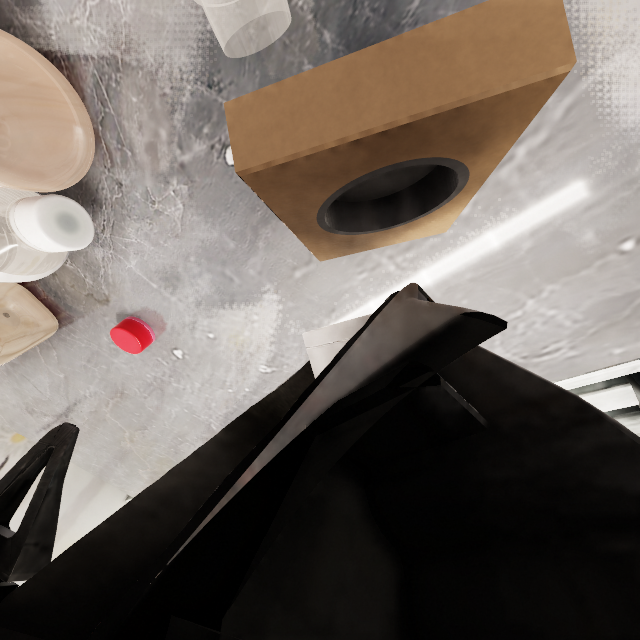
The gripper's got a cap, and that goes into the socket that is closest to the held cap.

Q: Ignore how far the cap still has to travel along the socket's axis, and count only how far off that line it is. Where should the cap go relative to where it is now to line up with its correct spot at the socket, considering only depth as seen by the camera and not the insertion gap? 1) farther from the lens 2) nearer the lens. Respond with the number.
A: 2
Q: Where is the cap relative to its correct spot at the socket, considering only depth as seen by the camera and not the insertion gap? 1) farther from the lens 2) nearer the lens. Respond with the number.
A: 1
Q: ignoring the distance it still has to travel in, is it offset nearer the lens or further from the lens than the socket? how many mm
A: further from the lens, 7.6 mm
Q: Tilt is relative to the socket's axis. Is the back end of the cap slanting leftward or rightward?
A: It slants rightward.
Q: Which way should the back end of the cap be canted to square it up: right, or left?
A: It should be canted left.
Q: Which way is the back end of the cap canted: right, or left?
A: It's canted right.
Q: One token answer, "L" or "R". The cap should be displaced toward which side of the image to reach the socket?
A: R
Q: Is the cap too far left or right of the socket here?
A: left
